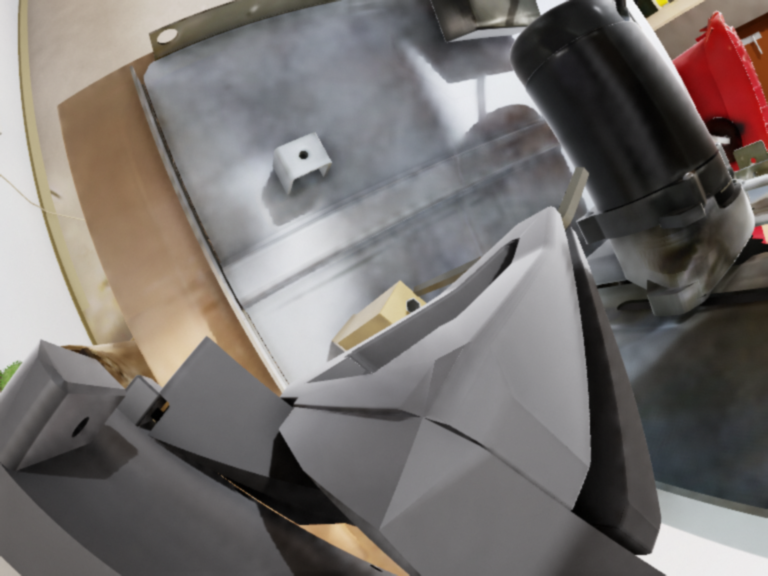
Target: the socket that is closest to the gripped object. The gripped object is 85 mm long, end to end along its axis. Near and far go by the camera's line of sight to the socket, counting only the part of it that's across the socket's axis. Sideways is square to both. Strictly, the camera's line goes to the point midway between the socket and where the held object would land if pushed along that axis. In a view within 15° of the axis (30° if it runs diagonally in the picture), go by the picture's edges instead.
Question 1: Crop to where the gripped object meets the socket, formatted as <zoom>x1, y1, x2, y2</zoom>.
<zoom>370, 240, 480, 350</zoom>
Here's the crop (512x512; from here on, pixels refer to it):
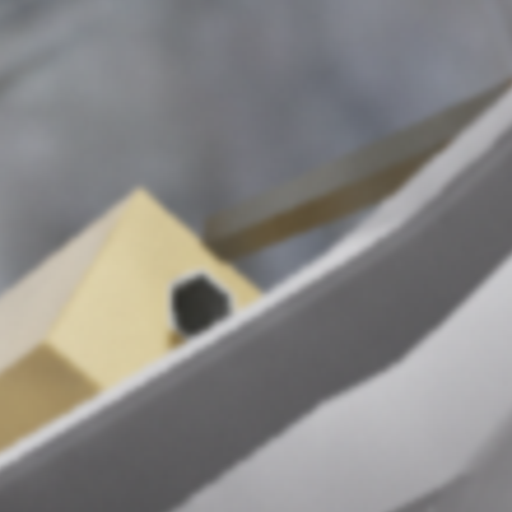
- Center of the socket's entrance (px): (202, 310)
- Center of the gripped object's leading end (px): (224, 237)
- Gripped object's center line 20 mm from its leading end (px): (332, 190)
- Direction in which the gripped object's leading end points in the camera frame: [-0.38, 0.21, 0.90]
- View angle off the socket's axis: 42°
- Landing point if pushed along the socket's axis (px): (180, 268)

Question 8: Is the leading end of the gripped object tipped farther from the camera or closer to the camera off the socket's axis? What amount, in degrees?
14° farther

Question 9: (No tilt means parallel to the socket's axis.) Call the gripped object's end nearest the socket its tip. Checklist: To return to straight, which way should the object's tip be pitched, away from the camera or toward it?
The tip should be pitched 14° toward the camera.

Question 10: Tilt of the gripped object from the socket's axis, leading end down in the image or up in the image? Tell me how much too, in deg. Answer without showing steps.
6° up
